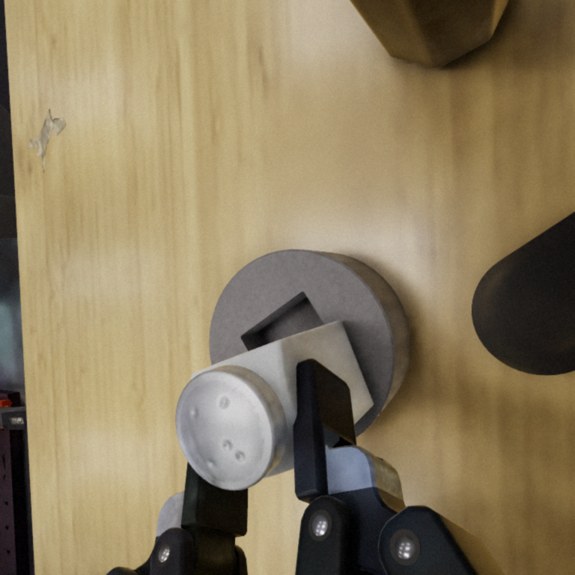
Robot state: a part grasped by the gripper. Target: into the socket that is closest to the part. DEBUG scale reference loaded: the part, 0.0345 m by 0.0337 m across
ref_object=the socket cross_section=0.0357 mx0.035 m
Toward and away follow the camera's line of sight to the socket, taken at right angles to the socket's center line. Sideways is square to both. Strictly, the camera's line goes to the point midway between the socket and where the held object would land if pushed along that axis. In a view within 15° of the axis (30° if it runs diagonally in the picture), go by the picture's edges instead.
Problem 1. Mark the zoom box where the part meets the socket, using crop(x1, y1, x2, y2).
crop(130, 190, 420, 480)
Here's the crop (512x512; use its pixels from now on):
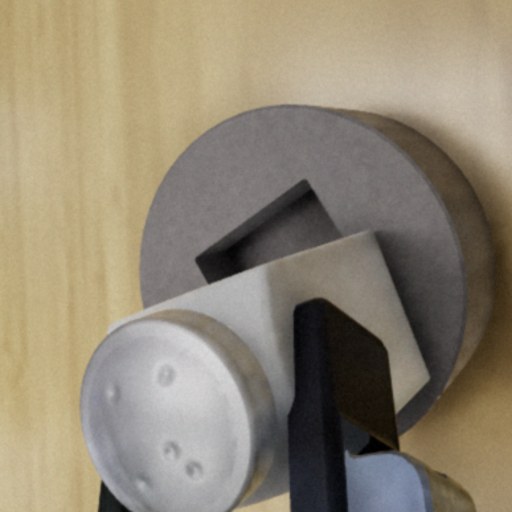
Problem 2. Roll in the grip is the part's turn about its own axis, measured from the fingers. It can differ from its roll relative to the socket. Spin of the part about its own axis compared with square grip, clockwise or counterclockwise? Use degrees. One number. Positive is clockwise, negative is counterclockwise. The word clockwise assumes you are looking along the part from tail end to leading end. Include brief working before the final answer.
Across its leading end, its midline runs from [306, 253] to [360, 398]
Square in the fingers, that would run from [304, 254] to [362, 398]
So it's rolled about 2° clockwise
=> 2
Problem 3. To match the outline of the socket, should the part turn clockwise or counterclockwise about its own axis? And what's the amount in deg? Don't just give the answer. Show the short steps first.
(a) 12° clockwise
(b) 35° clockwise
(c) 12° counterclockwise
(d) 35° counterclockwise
Across its leading end, its midline runs from [306, 253] to [360, 398]
Matched to the socket, that would run from [294, 260] to [374, 393]
So it's rolled about 12° clockwise
=> c
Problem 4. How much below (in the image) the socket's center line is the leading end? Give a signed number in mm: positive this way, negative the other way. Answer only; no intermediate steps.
12.8
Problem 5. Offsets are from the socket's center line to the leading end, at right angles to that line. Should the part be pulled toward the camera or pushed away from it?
pushed
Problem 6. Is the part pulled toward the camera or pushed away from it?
pulled
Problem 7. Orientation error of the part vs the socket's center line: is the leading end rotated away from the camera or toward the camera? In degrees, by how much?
toward, 1°
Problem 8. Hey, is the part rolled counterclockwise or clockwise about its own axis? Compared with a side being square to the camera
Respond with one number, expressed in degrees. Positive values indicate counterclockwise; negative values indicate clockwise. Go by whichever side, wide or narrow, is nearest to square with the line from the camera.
-10
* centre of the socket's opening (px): [286, 284]
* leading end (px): [333, 325]
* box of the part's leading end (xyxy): [244, 228, 432, 417]
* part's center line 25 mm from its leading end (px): [283, 354]
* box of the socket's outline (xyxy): [193, 177, 390, 387]
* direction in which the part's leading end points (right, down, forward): [0.45, -0.05, 0.89]
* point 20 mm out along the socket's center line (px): [245, 300]
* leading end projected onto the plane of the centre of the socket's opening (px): [333, 325]
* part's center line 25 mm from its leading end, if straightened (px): [285, 353]
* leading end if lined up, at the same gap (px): [285, 284]
